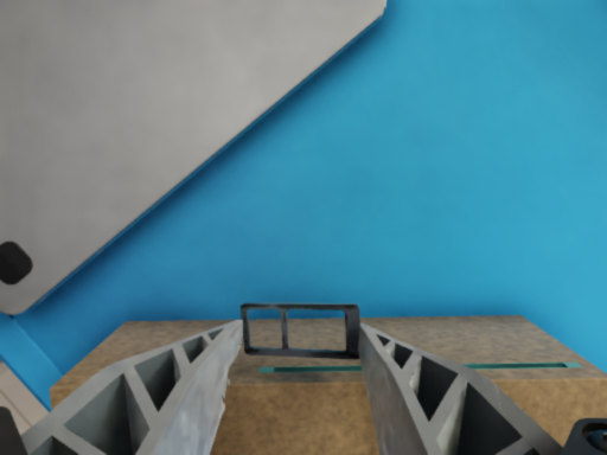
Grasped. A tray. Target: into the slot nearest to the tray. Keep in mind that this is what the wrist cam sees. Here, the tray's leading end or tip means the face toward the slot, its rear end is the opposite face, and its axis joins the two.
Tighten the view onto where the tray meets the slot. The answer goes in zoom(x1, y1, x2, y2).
zoom(160, 145, 470, 455)
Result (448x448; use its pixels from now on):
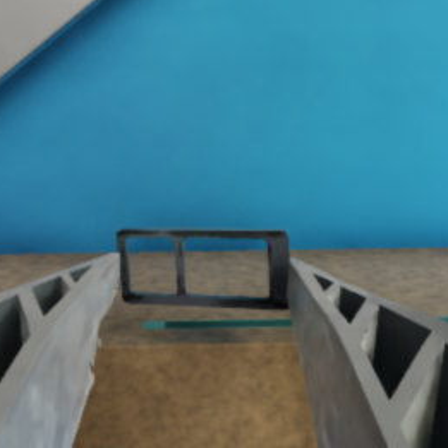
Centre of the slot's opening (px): (248, 323)
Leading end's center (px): (205, 305)
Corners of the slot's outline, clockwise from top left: (164, 321), (331, 319), (334, 325), (163, 328)
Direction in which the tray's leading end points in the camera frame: [0.01, 0.99, 0.12]
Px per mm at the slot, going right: 5.2
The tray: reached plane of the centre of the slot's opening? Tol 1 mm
No
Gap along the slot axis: 6.5 mm
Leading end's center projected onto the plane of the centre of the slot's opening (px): (206, 339)
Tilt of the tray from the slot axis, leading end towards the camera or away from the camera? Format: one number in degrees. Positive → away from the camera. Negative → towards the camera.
-0.8
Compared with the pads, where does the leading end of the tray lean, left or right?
Right
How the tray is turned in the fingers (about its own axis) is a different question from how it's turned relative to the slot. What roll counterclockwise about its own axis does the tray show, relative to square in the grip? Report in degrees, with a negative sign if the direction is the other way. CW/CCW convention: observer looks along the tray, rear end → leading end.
-6.6
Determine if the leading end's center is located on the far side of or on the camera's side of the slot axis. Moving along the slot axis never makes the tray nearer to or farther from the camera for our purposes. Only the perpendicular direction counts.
Camera's side
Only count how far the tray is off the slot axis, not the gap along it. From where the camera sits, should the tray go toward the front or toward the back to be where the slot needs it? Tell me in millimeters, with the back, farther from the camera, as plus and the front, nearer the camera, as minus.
+6.5 mm
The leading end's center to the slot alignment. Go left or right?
Right
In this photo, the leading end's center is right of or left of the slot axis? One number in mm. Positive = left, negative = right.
8.0
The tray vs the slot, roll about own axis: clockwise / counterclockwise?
Clockwise
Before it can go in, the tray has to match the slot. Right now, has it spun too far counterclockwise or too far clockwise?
clockwise
